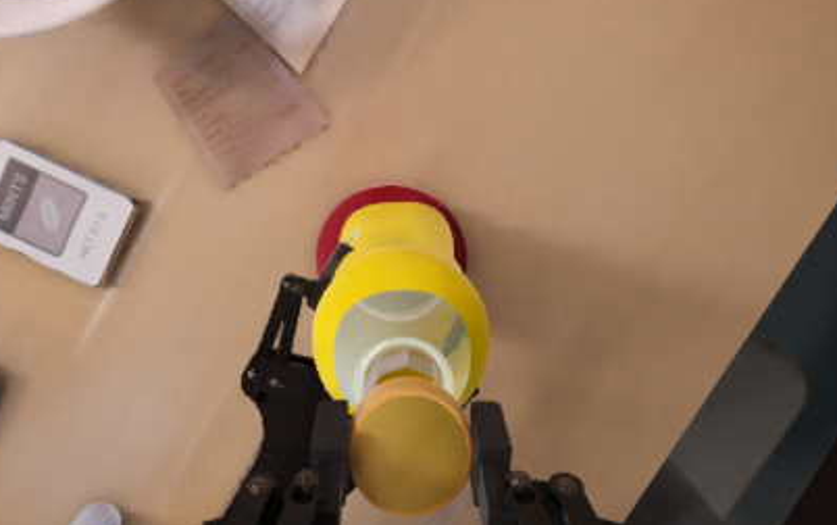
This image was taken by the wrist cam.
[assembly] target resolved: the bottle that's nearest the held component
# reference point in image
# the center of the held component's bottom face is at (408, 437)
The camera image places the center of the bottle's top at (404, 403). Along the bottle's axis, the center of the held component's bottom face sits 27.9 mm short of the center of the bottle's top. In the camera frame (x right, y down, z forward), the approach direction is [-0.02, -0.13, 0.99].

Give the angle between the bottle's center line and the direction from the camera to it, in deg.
23°
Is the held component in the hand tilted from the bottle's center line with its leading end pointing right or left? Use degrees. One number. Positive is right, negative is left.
-1
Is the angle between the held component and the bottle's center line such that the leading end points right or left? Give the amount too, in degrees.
Left, 1°
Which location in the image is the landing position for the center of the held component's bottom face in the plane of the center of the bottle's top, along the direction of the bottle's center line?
(405, 395)
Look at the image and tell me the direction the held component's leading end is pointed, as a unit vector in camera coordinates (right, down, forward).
[-0.03, 0.08, 1.00]
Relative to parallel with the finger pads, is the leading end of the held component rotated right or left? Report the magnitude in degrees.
0°
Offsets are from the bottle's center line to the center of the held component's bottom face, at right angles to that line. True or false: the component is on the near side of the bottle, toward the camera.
True
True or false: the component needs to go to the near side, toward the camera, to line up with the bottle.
False
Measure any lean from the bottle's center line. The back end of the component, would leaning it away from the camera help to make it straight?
Yes
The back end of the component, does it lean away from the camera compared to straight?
No
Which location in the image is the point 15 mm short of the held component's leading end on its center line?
(410, 451)
